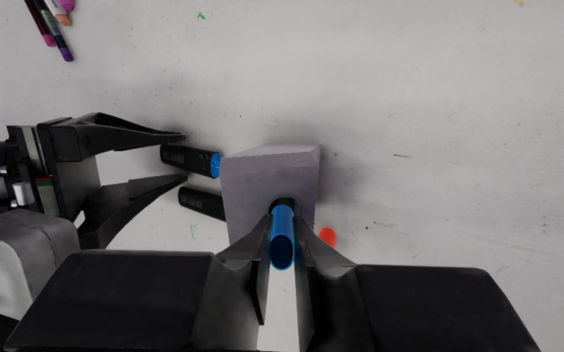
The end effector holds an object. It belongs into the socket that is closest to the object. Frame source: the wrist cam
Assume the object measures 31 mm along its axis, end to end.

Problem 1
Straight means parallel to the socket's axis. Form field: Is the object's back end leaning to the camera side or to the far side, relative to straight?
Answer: The back end leans 9° to the camera side.
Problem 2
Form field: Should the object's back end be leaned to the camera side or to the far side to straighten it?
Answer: The back end should be leaned 9° to the far side.
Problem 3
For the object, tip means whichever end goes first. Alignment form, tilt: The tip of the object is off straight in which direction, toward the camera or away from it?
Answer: The tip is off straight by 9° away from the camera.
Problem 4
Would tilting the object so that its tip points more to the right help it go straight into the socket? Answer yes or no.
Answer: no
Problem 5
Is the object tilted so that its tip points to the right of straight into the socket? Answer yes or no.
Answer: yes
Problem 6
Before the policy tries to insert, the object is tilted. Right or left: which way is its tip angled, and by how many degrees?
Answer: Right, 9 degrees
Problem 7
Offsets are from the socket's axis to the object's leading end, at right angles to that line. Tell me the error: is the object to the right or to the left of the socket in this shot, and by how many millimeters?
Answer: To the left, 2 millimeters
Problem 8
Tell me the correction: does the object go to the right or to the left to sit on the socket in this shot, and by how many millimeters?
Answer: To the right, 2 millimeters
